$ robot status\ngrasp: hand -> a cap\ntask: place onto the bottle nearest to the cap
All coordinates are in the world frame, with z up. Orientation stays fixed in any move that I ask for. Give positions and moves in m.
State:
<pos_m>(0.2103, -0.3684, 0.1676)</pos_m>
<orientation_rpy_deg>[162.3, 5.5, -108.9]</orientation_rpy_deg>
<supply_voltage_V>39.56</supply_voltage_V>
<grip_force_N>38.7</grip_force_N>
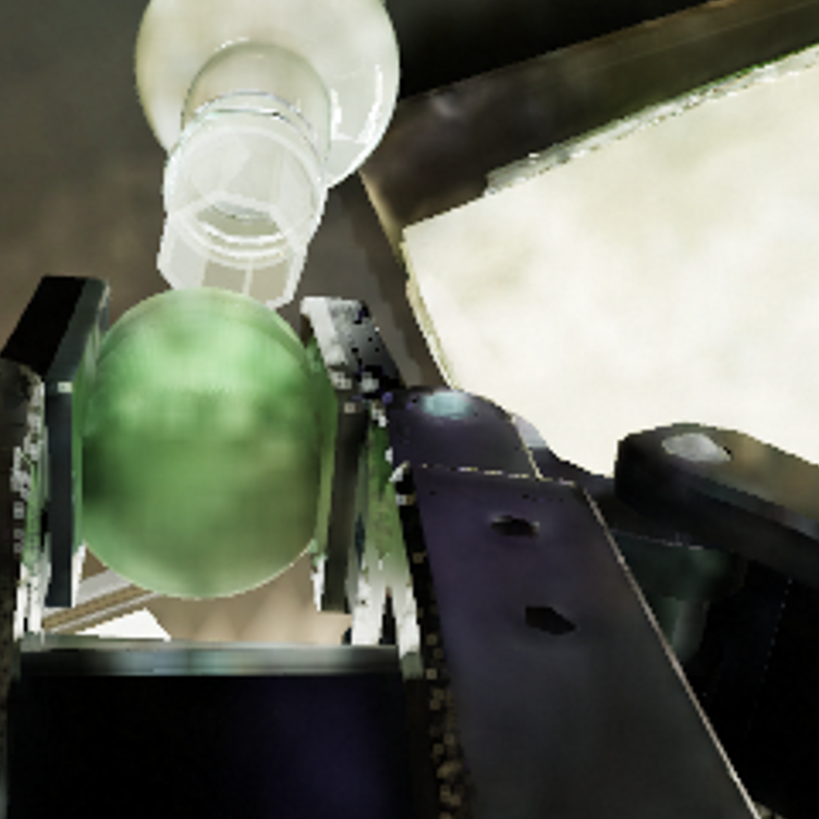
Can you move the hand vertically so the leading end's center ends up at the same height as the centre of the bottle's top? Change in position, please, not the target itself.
(0.0000, 0.0000, -0.0313)

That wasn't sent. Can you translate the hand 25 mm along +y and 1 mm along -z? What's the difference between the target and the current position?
(0.0000, 0.0250, -0.0010)
